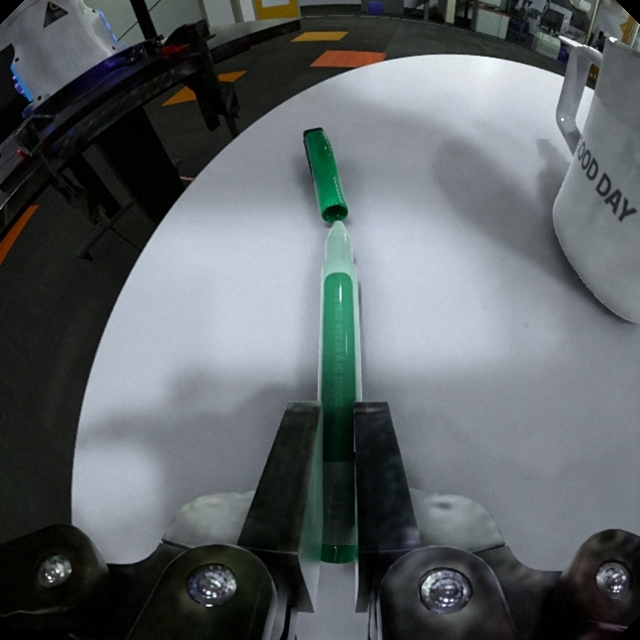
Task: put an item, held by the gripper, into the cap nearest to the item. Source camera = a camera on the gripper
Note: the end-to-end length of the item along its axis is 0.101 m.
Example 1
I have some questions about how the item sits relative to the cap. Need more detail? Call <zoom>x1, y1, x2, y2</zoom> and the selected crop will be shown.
<zoom>270, 160, 400, 290</zoom>
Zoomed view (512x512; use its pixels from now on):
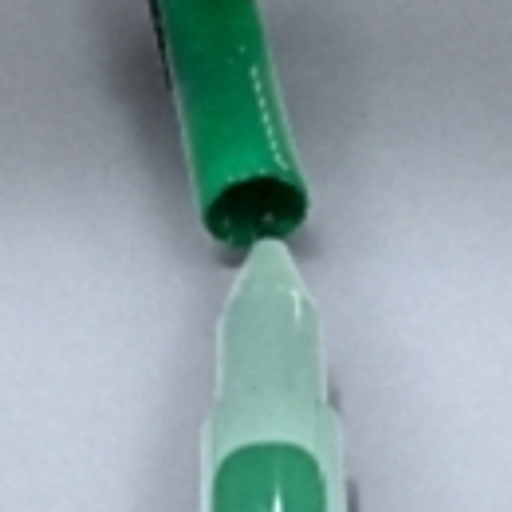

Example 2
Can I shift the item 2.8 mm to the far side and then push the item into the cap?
No. Tilt the item's back end 9° right and 8° to the far side, pivoting on its leading end. Then make that move, and guide it straight in.
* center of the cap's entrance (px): (256, 211)
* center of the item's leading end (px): (267, 213)
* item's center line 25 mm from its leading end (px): (272, 431)
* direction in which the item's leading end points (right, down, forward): [0.02, -0.87, 0.49]
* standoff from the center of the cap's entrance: 3.1 mm
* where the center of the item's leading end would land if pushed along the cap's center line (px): (260, 189)
